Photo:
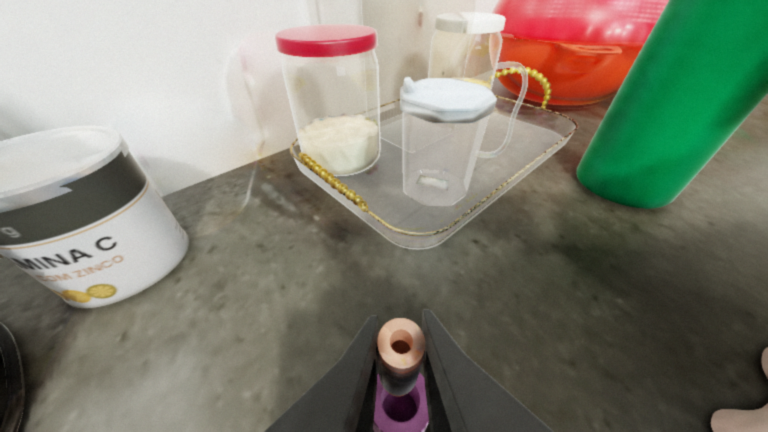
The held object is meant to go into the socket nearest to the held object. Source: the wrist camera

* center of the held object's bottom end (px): (397, 377)
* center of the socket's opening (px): (400, 398)
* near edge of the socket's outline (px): (398, 422)
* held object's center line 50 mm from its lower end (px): (400, 347)
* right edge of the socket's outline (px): (420, 401)
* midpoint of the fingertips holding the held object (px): (400, 324)
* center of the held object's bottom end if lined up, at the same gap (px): (401, 391)
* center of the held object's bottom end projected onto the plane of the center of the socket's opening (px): (397, 384)
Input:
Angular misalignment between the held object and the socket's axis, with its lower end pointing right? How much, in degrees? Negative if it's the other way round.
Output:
-1
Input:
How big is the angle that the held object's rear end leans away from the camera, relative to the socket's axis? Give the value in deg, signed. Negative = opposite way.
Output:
-7
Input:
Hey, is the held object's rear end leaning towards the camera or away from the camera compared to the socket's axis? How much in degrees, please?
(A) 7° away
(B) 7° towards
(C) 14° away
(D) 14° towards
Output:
B
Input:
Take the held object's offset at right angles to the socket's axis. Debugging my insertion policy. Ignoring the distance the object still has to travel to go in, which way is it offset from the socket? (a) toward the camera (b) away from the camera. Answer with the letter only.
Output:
b
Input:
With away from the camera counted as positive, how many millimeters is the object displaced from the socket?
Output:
6.0 mm
